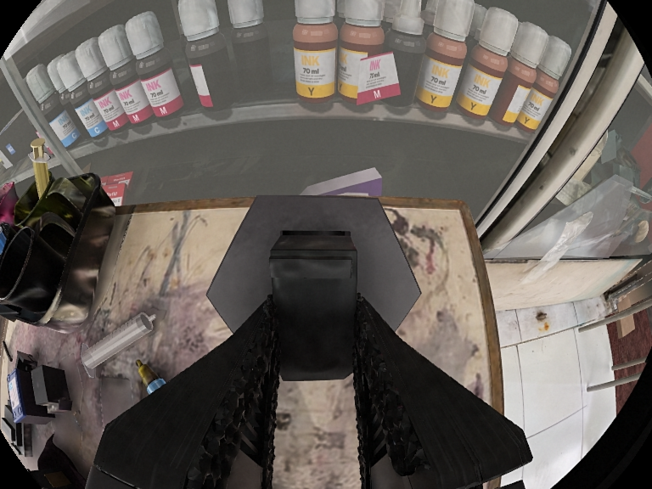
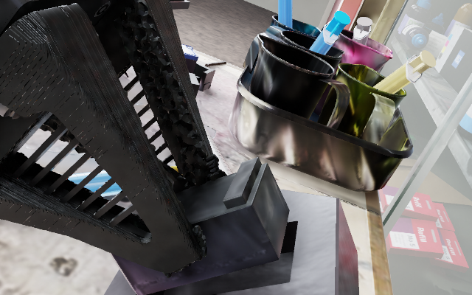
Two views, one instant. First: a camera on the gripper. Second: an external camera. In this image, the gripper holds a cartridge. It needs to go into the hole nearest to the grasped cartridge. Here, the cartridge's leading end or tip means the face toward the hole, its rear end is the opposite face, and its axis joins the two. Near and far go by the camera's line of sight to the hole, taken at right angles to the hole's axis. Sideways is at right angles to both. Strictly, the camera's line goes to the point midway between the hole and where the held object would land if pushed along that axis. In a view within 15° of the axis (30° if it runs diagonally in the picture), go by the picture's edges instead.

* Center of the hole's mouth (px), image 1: (316,297)
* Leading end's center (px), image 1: (317,301)
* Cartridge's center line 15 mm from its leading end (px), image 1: (316,319)
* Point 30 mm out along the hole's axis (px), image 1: (322,331)
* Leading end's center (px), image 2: (209,253)
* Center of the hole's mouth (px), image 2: (213,262)
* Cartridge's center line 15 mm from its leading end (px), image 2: (189,218)
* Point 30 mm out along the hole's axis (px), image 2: (177,193)
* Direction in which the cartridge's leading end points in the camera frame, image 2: [0.42, 0.86, 0.29]
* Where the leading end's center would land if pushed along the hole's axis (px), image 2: (213,262)
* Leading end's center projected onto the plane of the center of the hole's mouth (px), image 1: (316,297)
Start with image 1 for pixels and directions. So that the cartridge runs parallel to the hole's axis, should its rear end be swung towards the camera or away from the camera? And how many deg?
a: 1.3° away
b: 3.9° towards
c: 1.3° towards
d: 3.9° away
b
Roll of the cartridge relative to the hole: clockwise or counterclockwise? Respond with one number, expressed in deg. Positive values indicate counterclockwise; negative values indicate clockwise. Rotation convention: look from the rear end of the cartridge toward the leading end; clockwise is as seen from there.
1.1
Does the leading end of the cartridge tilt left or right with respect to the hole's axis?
Right
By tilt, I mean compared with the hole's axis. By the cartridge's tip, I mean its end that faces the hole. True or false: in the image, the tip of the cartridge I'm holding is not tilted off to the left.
True
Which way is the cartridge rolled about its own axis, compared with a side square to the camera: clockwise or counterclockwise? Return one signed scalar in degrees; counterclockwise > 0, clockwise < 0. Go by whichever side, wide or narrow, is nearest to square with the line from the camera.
2.3
